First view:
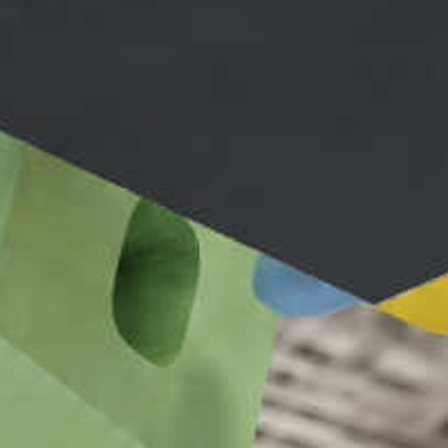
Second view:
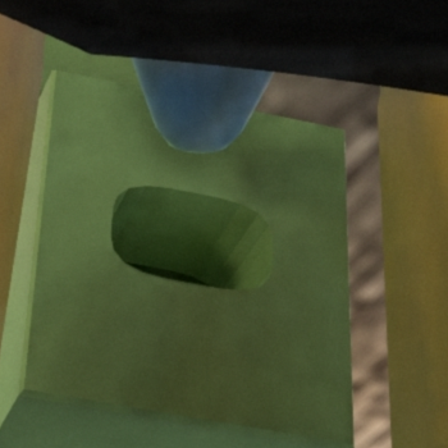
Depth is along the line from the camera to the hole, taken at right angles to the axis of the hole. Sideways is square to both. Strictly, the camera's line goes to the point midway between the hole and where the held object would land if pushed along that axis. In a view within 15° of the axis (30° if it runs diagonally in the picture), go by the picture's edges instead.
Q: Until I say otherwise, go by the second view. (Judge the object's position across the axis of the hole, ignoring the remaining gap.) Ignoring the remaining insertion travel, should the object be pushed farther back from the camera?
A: No.

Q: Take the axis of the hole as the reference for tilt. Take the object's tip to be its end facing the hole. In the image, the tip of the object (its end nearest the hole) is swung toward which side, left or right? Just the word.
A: right

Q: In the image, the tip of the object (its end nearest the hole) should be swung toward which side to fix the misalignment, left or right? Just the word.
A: left

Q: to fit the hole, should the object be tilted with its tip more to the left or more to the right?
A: left

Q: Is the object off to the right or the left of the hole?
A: It's off to the left.
